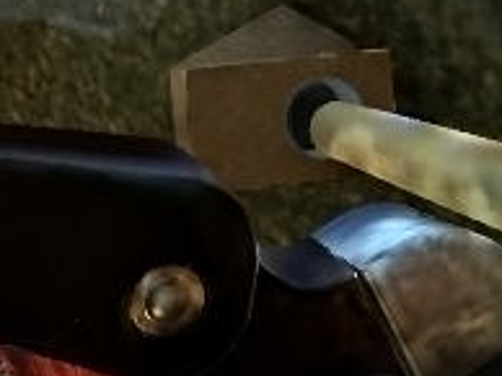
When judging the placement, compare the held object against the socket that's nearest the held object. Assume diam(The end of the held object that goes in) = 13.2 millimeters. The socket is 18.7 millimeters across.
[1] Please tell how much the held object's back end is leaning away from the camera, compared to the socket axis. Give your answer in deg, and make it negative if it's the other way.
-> -0.3
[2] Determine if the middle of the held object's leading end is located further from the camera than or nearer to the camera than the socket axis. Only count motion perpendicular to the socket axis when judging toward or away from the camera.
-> further
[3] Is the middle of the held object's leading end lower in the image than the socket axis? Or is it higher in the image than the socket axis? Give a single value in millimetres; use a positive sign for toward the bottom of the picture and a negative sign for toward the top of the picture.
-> 1.8
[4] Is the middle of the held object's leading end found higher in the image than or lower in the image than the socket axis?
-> lower
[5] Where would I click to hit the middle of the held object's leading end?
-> (335, 128)
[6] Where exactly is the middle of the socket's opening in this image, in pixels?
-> (325, 118)
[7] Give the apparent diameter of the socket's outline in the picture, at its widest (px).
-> 79
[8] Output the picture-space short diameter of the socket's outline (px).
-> 76
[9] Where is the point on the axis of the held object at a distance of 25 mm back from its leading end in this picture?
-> (364, 137)
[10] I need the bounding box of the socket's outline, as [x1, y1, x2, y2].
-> [286, 79, 363, 157]
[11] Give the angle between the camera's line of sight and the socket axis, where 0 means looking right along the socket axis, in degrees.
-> 14.8
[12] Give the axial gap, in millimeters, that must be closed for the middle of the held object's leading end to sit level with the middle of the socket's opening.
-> Can't tell exactly when looking along the axis: about 0 to 6 mm. A look from the side would settle it.
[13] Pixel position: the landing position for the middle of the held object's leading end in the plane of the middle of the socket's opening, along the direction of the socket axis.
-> (333, 128)
